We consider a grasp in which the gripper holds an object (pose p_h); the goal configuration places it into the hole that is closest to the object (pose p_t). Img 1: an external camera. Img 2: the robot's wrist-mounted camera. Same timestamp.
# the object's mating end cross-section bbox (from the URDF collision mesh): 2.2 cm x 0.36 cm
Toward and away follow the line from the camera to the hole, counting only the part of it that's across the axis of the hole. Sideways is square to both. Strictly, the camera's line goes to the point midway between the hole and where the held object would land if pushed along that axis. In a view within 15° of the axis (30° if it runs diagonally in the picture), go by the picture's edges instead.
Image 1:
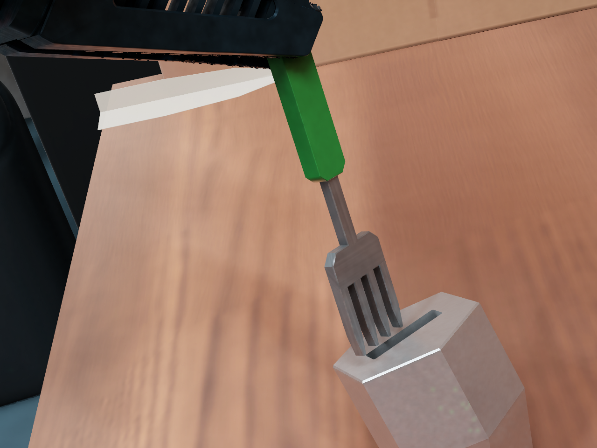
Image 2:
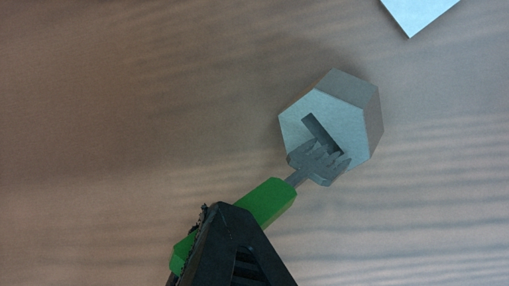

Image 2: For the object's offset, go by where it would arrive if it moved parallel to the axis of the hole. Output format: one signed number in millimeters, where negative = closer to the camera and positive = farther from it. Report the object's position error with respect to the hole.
2

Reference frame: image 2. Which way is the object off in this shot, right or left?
It's off to the right.

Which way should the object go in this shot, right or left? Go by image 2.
It should go left.

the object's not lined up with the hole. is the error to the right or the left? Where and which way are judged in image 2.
to the right

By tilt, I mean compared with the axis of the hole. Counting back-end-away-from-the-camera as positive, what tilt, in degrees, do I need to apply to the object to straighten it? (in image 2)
7 degrees

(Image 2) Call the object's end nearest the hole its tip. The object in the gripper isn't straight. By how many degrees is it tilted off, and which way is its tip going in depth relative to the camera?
7°, tip away from the camera

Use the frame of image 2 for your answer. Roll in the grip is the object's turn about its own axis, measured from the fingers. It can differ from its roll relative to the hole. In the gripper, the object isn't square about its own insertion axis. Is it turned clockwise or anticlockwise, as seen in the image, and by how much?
anticlockwise, 20°

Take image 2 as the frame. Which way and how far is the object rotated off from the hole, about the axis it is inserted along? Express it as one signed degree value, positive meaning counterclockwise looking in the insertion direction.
+27°

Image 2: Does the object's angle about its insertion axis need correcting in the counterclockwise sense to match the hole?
No.

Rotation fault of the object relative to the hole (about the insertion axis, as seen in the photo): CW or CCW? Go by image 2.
CCW

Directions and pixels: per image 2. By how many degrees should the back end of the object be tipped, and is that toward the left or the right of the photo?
8°, toward the right.

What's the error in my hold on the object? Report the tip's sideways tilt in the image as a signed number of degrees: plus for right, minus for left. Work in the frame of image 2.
8°
